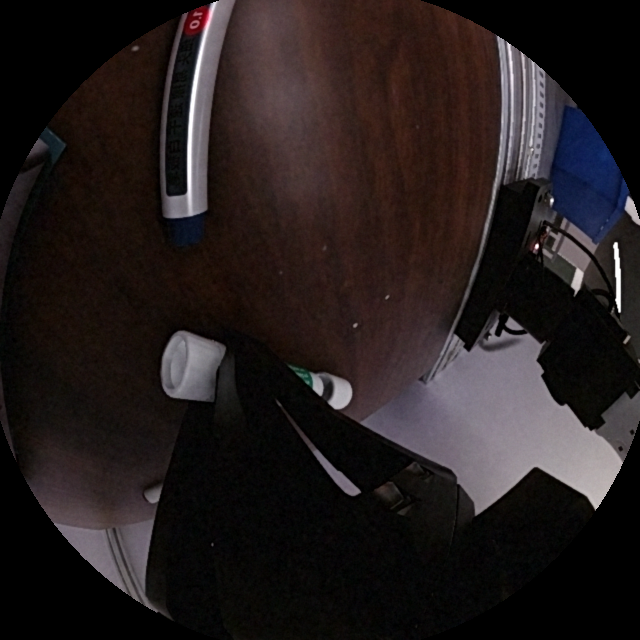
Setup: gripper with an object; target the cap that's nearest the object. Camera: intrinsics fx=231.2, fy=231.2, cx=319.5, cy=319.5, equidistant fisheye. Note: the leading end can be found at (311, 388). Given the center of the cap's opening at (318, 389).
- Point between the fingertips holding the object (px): (230, 361)
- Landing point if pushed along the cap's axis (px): (315, 388)
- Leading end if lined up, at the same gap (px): (315, 388)
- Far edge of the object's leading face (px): (299, 385)
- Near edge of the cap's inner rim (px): (332, 392)
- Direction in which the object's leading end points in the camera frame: [0.47, 0.31, 0.82]
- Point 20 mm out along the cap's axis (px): (295, 384)
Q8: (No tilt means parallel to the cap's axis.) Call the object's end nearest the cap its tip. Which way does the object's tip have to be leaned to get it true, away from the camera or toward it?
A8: Toward
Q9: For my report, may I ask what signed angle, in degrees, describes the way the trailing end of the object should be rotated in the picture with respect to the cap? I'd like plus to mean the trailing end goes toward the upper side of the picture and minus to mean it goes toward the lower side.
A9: +3°
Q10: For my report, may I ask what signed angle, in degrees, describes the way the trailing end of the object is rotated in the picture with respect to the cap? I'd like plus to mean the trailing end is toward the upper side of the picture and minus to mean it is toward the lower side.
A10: -3°
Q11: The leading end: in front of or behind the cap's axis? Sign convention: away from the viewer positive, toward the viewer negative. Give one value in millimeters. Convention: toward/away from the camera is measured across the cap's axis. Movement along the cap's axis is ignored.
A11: 2.5
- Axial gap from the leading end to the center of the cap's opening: 3.5 mm
